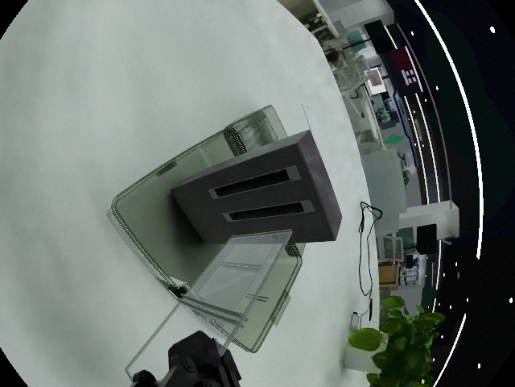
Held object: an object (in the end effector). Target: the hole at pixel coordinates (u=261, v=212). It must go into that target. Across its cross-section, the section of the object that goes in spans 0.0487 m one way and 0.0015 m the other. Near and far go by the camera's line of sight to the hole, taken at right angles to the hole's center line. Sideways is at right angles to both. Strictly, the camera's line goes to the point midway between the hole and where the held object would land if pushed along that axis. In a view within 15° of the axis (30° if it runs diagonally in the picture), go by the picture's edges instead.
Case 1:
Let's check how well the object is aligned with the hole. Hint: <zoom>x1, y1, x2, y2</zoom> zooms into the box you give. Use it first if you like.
<zoom>100, 107, 380, 387</zoom>
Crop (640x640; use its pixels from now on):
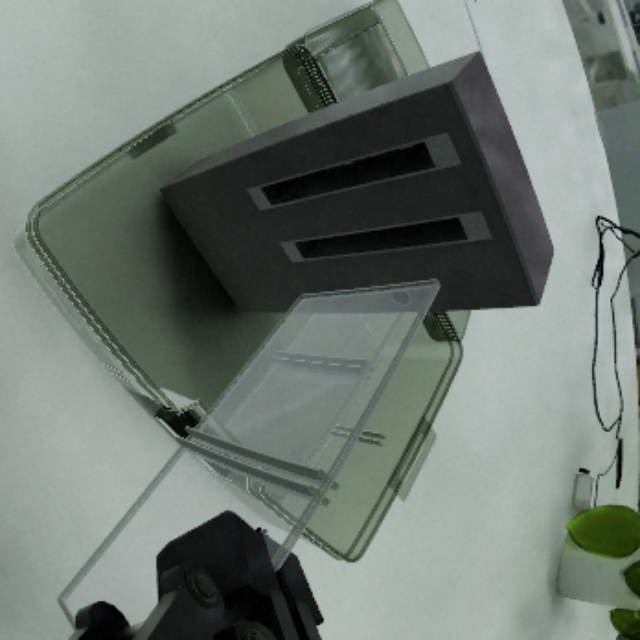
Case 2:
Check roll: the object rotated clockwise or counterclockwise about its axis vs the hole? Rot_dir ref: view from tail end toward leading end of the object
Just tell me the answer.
Counterclockwise
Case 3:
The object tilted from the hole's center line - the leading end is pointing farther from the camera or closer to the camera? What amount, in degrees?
0.1 degrees closer
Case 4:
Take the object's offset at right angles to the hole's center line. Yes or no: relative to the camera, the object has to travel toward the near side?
Yes
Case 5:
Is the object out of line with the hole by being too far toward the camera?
No
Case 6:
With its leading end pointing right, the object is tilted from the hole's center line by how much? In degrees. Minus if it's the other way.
-1.1
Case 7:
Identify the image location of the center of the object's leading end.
(362, 290)
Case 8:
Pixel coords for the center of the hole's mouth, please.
(370, 241)
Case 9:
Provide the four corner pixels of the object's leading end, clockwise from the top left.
(300, 294), (439, 278), (442, 283), (303, 298)
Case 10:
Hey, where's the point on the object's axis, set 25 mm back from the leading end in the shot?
(314, 361)
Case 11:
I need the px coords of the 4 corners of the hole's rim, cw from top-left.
(293, 242), (458, 217), (468, 239), (303, 259)
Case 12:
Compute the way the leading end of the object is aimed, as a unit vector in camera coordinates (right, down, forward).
[0.45, -0.54, 0.71]
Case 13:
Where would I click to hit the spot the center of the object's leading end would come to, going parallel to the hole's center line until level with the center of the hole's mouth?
(371, 277)
